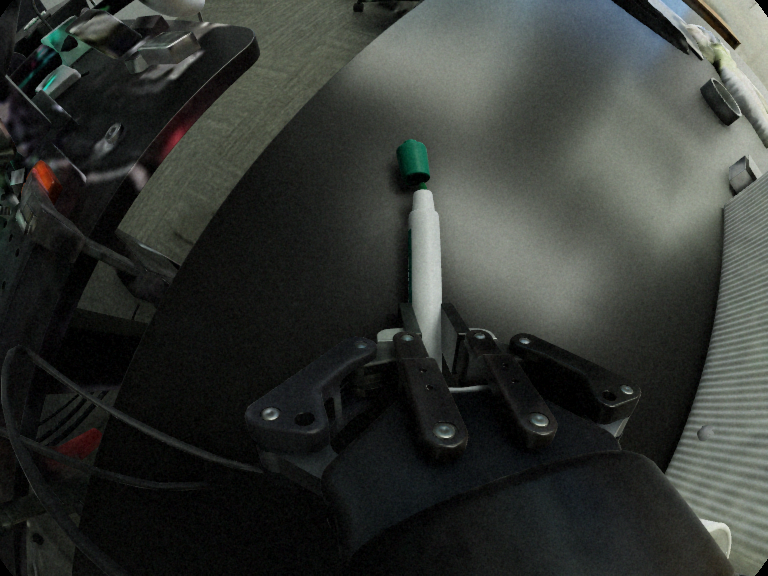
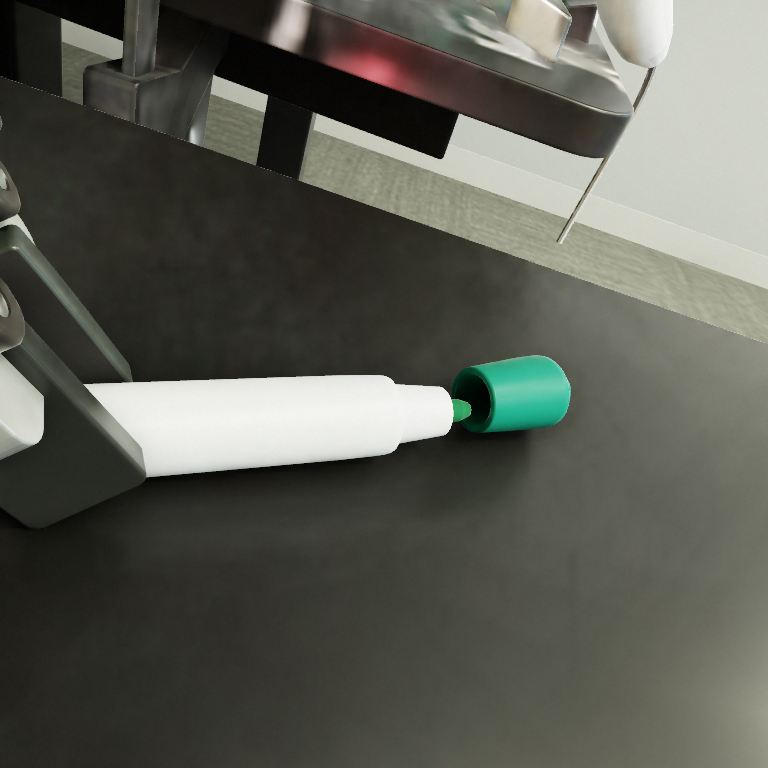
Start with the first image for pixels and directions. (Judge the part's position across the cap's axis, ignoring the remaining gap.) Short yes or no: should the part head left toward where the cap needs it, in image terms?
Yes
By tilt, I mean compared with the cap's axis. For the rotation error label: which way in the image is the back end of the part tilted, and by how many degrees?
Left, 6°
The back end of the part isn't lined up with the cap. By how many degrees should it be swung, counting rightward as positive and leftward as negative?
+6°
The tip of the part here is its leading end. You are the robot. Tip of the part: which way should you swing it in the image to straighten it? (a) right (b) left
b
